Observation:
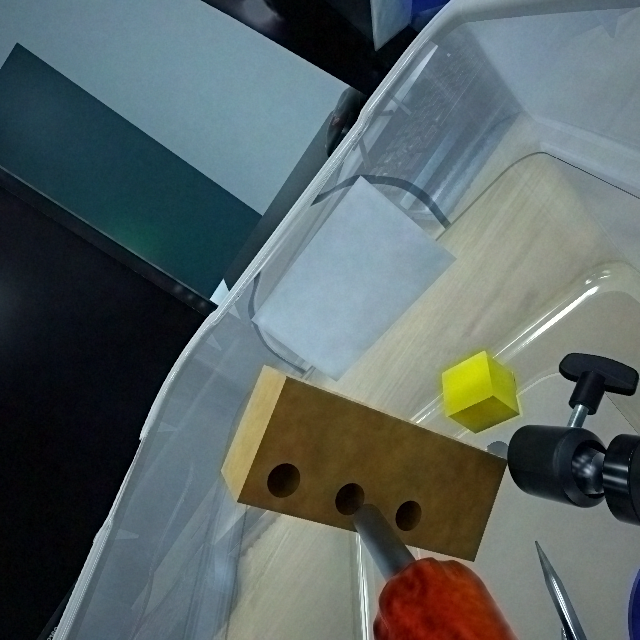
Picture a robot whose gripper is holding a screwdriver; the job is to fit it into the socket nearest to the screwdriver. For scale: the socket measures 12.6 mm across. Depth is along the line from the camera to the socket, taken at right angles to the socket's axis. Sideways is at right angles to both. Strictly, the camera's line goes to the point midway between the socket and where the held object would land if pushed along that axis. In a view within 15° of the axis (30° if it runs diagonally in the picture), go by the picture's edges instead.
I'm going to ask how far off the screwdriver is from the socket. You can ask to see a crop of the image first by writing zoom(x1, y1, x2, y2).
zoom(270, 420, 440, 590)
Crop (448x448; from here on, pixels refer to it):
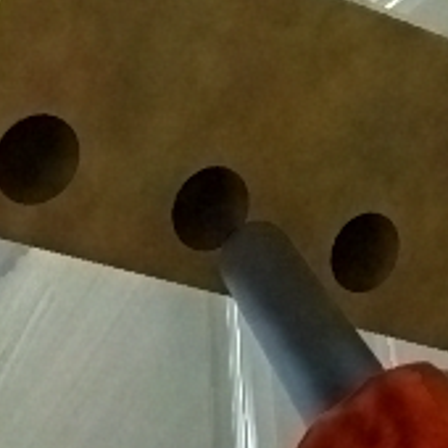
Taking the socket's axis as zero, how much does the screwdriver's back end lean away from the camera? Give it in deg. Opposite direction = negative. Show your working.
If it were straight, the screwdriver would be seen about 38° from end-on
It's seen about 29° from end-on
Its back end leans 38 - 29 = 9° nearer to the camera, so its leading end points further from the camera
Answer: -9
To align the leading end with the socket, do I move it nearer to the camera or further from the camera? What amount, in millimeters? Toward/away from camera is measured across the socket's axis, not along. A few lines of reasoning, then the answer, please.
Leading end at (254, 256), socket at (211, 208)
Gap along the axis ≈ 17.0 mm
Pushed straight in, it lands at (199, 204)
Its miss has a component of 11.5 px nearer to the camera
Scale that way ≈ 5.85 px/mm
Offset = 11.5 / 5.85 = 2.0 mm
Answer: 2.0 mm further
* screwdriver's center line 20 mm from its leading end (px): (303, 332)
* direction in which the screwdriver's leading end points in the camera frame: [-0.18, -0.01, 0.98]
